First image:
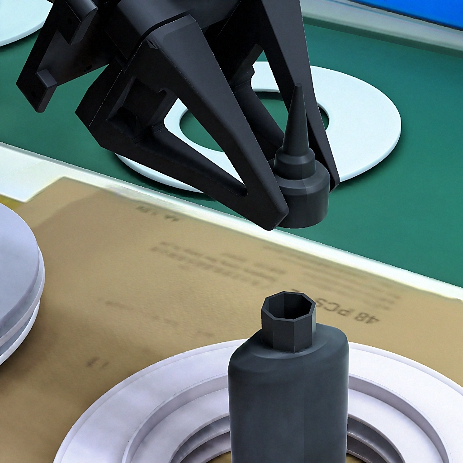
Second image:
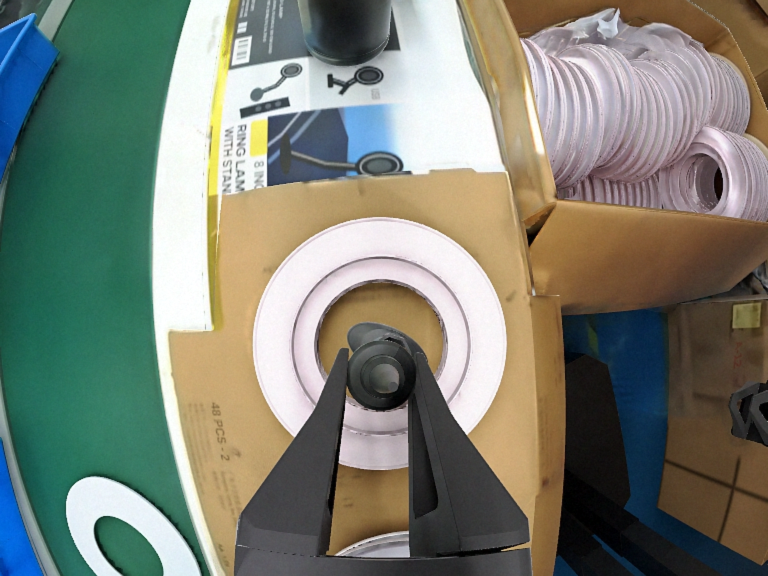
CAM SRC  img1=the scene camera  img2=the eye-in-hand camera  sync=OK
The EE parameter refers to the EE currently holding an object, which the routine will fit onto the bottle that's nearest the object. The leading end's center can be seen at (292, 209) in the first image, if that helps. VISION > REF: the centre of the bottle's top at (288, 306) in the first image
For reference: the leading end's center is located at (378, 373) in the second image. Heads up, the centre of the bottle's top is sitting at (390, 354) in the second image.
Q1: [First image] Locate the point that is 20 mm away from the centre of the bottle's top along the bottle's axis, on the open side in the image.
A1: (288, 261)
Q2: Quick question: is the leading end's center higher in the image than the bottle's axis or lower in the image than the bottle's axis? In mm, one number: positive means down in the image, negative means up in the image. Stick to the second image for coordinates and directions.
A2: 3.8
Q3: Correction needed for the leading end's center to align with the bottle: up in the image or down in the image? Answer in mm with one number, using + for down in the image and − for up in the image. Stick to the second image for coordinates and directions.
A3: -3.8
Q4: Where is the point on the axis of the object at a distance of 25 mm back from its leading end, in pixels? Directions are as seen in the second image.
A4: (384, 378)
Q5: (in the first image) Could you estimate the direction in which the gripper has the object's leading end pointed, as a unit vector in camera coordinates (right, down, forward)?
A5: [-0.01, 0.82, 0.57]
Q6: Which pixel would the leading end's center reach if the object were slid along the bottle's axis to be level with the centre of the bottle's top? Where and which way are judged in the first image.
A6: (293, 294)
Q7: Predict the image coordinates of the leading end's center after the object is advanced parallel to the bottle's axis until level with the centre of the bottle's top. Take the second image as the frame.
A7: (375, 362)
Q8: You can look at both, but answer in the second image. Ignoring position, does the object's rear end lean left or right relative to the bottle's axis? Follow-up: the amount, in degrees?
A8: 2 degrees right
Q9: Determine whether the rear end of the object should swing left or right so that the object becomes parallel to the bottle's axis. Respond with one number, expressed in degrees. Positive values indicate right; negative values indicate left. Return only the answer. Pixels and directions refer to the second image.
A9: -2
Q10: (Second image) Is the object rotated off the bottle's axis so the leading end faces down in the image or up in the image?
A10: Down
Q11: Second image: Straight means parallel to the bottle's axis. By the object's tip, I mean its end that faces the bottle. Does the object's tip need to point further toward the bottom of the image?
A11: No
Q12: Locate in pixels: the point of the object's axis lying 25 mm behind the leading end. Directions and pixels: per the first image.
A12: (295, 151)
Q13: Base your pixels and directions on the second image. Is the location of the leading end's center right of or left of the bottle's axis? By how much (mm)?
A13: 7.5 mm left
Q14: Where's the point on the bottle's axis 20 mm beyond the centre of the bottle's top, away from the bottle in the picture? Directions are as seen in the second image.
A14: (394, 358)
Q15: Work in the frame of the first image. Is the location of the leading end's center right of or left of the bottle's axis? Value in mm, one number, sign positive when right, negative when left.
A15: 1.7
